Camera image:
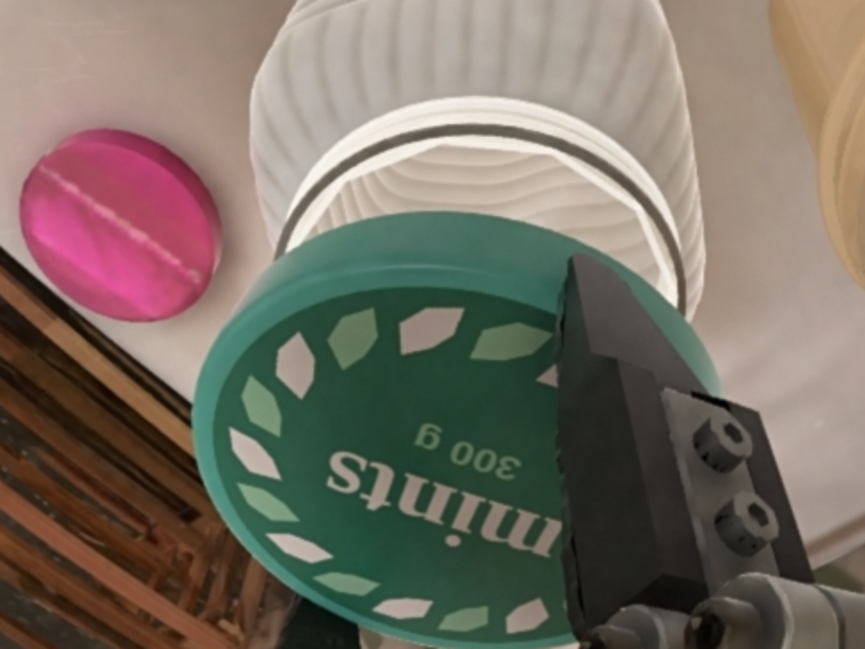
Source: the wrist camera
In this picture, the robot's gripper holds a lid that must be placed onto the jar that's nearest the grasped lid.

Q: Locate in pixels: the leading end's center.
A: (462, 442)
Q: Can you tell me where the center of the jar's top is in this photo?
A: (477, 314)
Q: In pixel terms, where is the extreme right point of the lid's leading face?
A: (722, 475)
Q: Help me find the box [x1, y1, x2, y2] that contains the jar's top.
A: [272, 126, 687, 459]
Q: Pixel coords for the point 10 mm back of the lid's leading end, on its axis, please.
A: (452, 483)
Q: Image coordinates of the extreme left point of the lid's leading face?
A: (215, 399)
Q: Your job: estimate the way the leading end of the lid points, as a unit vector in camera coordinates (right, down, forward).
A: [0.18, -0.43, 0.89]
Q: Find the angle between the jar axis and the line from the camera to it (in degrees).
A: 38
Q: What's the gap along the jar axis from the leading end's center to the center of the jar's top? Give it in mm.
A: 40.2 mm
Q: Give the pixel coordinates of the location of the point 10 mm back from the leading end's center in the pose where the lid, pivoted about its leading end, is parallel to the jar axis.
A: (458, 486)
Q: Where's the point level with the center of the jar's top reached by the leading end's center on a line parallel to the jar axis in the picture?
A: (474, 298)
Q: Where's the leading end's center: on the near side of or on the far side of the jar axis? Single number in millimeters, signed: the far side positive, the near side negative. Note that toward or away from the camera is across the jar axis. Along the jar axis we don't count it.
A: -4.0
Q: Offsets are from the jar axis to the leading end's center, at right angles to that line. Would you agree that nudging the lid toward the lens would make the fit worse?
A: Yes
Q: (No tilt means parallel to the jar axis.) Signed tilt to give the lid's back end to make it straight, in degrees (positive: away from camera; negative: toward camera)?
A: +3°
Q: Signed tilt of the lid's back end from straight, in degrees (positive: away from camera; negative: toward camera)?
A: -3°
